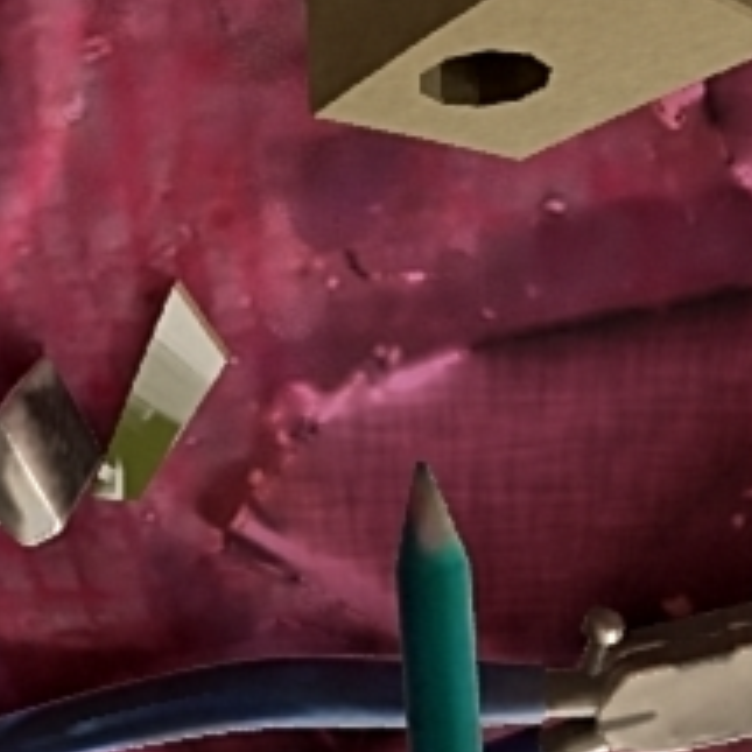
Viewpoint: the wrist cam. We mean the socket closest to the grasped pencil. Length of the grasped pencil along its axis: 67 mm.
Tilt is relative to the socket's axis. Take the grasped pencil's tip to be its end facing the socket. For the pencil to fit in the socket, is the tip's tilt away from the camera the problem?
No
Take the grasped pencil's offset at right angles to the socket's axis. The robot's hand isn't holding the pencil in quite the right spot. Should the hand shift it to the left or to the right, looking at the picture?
It should shift it to the right.
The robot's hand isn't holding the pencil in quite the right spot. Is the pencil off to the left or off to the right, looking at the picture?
It's off to the left.
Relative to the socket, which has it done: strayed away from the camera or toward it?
away
